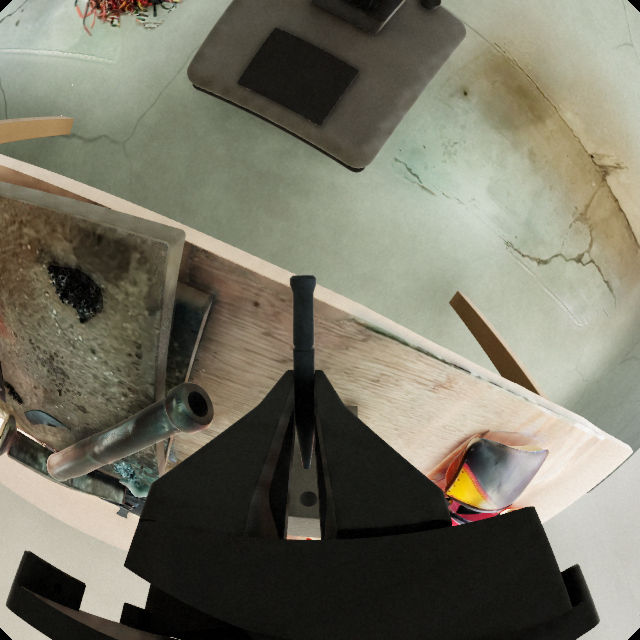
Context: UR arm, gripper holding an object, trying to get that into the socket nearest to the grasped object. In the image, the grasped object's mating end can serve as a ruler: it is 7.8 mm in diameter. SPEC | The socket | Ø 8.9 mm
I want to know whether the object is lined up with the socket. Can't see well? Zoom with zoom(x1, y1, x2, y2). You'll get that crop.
zoom(260, 380, 390, 510)
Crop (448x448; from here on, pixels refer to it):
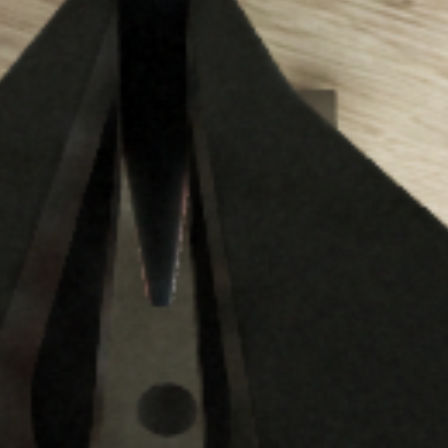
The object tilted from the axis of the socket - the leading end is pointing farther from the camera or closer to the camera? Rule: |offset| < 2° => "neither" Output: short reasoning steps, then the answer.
If it were straight, the object would be seen about 31° from end-on
It's seen about 52° from end-on
Its tail end leans 52 - 31 = 21° farther from the camera, so its leading end points closer to the camera
So: closer
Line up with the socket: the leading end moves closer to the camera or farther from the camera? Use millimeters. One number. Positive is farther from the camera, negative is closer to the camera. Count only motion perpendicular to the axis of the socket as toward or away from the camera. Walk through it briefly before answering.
Leading end at (160, 299), socket at (167, 409)
Gap along the axis ≈ 32.9 mm
Pushed straight in, it lands at (166, 410)
Its miss has a component of 0.3 px closer to the camera
Scale that way ≈ 5.9 px/mm
Offset = 0.3 / 5.9 = 0.1 mm
So: 0.1
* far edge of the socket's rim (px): (165, 383)
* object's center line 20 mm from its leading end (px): (156, 163)
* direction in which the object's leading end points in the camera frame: [0.00, 0.98, 0.18]
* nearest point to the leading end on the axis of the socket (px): (160, 299)
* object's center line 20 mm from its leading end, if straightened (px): (155, 206)
